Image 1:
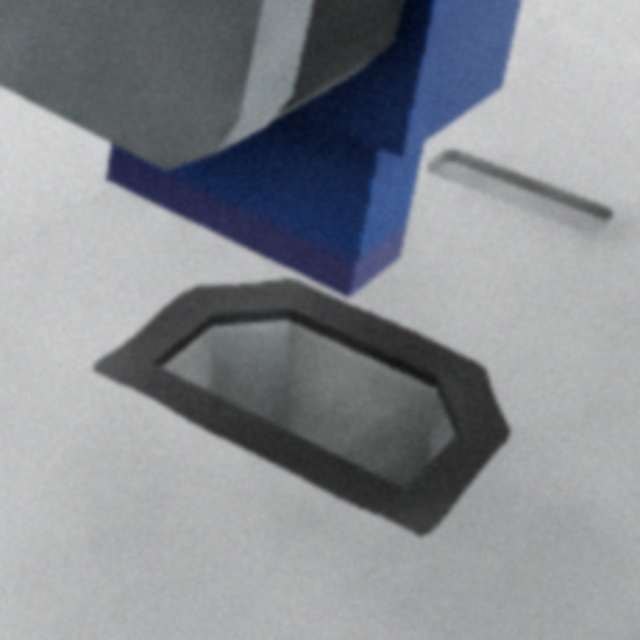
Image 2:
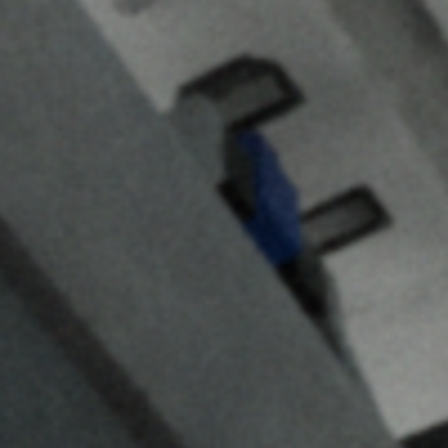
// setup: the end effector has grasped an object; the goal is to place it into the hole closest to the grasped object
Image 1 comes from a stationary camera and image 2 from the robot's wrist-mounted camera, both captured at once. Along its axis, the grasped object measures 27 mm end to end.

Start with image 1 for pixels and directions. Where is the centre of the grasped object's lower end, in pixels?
(260, 212)

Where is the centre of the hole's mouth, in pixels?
(319, 381)

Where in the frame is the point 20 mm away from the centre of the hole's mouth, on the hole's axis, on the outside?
(337, 100)

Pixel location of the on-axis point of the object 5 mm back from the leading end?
(273, 136)

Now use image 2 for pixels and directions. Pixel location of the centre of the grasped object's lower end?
(228, 162)

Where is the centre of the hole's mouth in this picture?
(232, 100)

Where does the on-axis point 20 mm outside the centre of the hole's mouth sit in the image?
(230, 169)

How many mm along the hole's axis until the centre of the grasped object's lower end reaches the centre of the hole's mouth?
13 mm

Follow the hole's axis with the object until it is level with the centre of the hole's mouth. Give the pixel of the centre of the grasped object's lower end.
(229, 118)

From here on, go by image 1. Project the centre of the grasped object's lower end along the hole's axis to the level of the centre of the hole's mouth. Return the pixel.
(251, 391)

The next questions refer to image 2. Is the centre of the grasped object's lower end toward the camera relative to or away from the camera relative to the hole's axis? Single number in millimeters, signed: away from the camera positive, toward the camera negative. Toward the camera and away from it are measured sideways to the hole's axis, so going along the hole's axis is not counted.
4

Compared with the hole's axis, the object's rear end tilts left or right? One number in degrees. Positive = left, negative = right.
0.6

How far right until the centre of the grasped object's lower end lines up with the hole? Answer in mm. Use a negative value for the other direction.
0

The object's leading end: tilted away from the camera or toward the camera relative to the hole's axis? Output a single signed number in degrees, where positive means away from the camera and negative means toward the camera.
7.3

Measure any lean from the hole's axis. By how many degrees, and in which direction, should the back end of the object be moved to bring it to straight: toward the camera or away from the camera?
7.3°, away from the camera
